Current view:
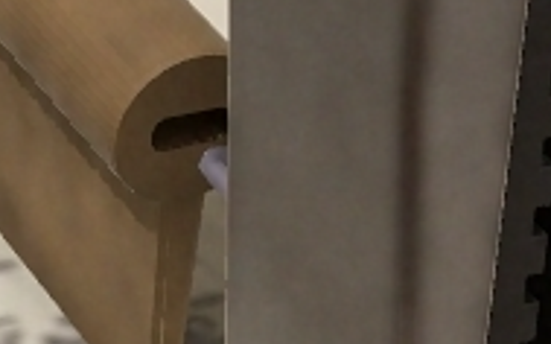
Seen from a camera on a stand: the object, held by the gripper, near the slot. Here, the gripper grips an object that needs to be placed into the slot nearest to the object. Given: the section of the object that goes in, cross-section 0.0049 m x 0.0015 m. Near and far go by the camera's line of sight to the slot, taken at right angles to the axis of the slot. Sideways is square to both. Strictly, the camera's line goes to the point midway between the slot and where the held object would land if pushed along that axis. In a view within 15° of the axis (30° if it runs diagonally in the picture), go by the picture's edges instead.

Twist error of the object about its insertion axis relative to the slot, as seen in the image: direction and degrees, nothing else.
clockwise 8°
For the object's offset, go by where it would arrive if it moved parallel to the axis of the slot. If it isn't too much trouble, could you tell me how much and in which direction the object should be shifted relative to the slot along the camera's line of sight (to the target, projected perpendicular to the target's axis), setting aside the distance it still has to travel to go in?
1.8 mm away from the camera
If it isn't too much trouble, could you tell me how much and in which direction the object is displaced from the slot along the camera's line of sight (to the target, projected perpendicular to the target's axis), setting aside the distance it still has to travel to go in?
1.8 mm toward the camera
